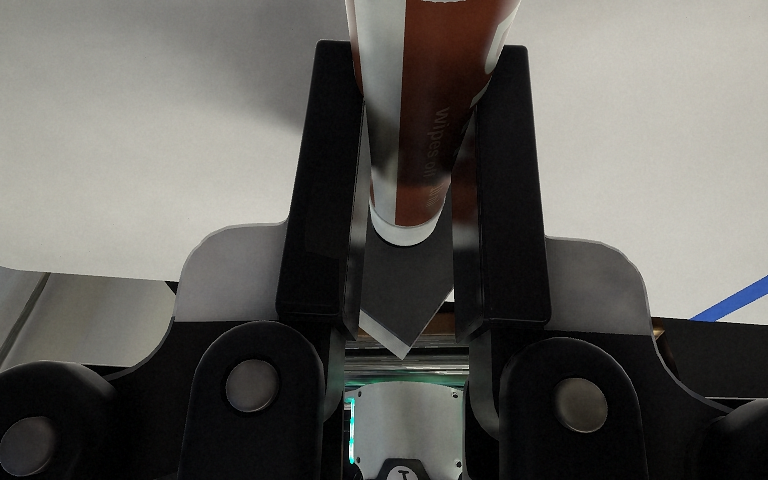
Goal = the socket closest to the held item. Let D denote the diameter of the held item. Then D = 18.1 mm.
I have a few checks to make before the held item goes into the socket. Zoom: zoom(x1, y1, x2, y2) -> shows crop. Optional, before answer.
zoom(160, 0, 550, 390)
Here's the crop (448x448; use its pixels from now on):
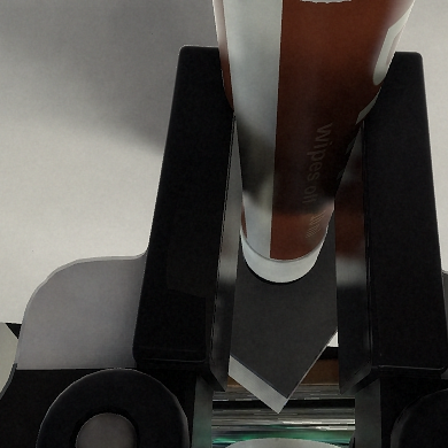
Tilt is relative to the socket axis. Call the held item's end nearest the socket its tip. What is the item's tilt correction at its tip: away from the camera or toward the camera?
The tip needs 6° toward the camera.
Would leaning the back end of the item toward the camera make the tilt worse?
Yes
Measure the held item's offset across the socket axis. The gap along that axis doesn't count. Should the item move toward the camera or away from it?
away
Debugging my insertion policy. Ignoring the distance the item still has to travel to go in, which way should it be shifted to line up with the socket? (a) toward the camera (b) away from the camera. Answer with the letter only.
b
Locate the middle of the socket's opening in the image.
(279, 251)
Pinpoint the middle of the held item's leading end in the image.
(280, 245)
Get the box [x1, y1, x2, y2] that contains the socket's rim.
[242, 218, 315, 285]
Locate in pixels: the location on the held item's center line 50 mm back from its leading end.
(294, 135)
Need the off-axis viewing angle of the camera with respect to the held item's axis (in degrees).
17°
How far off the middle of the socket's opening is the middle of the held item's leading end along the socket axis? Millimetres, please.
12 mm
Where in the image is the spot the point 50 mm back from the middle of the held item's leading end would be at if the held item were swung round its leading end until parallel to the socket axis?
(296, 101)
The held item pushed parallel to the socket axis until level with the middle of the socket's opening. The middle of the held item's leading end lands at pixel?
(278, 263)
